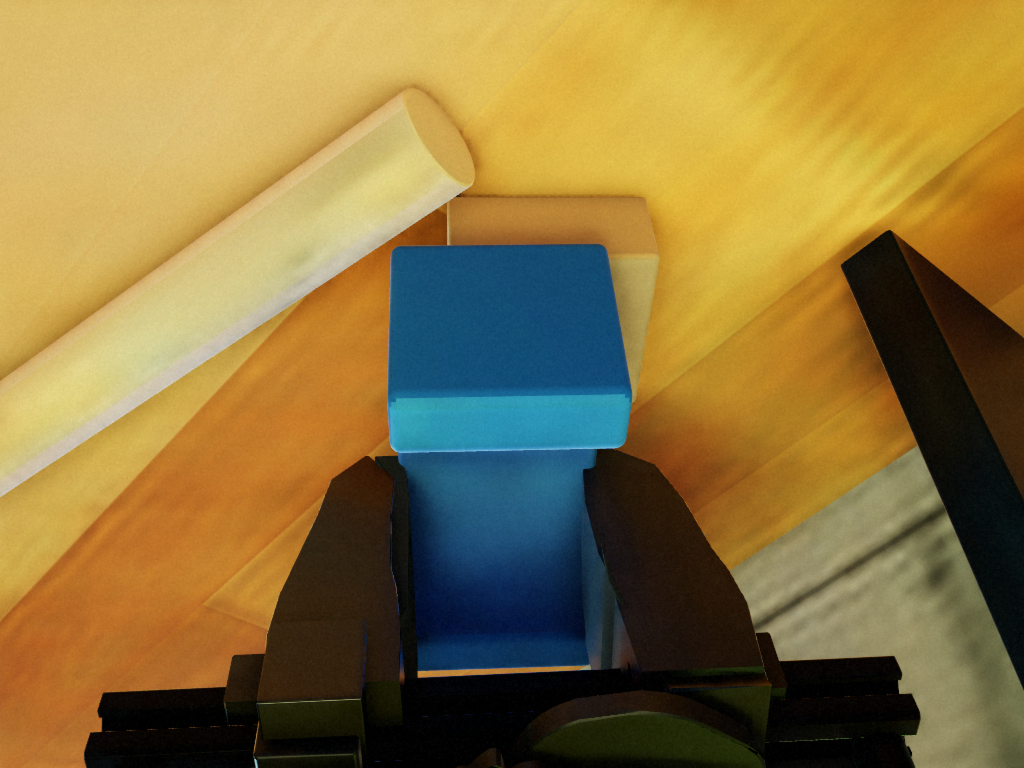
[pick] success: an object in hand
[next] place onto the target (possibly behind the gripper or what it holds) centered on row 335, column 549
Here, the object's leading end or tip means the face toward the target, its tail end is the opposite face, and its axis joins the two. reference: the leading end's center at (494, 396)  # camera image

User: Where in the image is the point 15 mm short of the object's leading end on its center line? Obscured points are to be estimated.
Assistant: (499, 472)
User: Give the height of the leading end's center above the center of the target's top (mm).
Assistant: 2
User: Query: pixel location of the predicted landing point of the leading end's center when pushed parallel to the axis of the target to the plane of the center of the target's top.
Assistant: (494, 388)
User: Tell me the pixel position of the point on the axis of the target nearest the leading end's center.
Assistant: (550, 343)
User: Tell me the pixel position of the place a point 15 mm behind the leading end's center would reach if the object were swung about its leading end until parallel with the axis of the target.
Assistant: (500, 471)
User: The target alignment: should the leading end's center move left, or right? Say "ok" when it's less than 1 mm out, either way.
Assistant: Right
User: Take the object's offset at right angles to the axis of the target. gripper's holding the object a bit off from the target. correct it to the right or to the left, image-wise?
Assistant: to the right
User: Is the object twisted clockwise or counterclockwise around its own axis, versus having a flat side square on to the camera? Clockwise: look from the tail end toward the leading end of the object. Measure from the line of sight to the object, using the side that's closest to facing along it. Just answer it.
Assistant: Clockwise
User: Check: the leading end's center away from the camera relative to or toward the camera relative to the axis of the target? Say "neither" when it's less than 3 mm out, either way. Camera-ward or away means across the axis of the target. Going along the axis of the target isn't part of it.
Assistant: Away
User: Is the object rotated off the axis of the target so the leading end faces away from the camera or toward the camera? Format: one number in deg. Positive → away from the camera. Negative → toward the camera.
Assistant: 0
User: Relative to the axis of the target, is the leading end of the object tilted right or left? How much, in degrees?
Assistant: 0°
